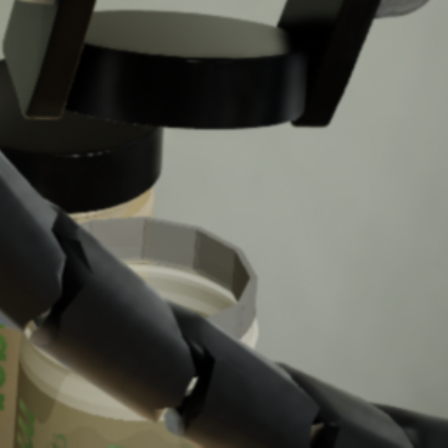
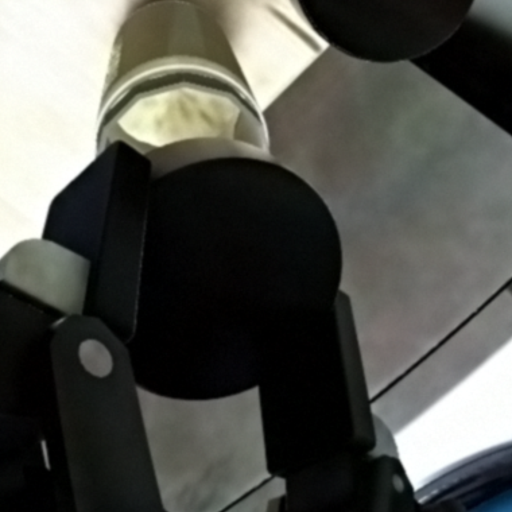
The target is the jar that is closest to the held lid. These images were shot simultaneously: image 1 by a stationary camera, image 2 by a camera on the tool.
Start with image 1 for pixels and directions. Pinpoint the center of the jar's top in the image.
[143, 271]
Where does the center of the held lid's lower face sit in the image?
[171, 101]
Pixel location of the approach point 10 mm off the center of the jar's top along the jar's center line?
[146, 226]
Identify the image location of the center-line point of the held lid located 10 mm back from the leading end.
[175, 49]
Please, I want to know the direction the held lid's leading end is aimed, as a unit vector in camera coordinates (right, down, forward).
[-0.06, 0.97, 0.23]
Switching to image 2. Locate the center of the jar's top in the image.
[184, 168]
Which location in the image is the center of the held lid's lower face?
[200, 260]
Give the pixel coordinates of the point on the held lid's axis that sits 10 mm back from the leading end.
[217, 282]
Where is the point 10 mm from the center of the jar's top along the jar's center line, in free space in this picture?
[186, 186]
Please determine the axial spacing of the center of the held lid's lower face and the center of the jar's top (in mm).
38
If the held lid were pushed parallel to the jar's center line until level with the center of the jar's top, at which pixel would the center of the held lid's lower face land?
[187, 178]
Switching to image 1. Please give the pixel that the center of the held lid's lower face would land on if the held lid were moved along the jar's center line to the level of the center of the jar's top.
[158, 273]
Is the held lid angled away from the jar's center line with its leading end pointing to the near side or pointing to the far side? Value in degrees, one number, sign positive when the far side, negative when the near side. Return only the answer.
-15
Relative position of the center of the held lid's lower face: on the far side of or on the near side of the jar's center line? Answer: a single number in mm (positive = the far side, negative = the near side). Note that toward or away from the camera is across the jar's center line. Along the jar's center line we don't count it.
-1
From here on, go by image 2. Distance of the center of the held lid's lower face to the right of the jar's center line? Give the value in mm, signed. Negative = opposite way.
1
